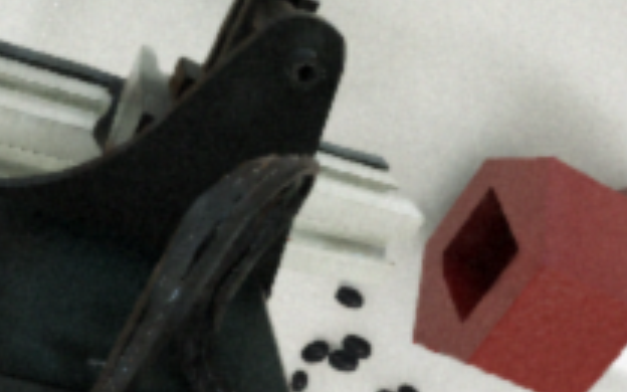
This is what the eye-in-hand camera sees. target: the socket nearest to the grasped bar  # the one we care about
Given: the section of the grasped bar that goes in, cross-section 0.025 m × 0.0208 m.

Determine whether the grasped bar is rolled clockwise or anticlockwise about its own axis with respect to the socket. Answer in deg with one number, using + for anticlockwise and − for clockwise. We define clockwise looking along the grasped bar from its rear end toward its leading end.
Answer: 2

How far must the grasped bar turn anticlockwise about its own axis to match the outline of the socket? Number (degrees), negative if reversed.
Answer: -2

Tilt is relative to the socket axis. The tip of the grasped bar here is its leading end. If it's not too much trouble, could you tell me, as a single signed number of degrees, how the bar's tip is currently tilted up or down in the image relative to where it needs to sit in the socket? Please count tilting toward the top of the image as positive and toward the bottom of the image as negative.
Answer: +9°

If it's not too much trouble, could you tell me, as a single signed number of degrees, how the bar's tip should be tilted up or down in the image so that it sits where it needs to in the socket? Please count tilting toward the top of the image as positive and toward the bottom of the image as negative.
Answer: -9°

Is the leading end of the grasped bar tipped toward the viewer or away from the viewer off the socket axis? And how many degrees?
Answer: 16 degrees away

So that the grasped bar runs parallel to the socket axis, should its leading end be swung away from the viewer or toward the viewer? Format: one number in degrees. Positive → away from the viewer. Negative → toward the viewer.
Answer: -16

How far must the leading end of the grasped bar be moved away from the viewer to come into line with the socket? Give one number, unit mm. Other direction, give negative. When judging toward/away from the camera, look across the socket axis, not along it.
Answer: -2.3

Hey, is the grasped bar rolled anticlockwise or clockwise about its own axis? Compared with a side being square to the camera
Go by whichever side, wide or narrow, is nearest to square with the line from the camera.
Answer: clockwise

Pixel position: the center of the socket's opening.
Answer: (477, 253)

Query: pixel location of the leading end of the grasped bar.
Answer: (382, 221)

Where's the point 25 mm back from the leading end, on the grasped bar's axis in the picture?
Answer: (293, 199)

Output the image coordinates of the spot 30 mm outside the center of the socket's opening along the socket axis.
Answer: (371, 202)

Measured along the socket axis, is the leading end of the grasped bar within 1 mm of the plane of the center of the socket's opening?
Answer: no

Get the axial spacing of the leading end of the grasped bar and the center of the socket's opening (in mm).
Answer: 24.6

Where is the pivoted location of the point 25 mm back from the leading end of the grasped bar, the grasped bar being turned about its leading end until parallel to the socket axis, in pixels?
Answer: (288, 176)

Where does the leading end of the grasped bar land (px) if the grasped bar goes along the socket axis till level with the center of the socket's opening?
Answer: (467, 261)
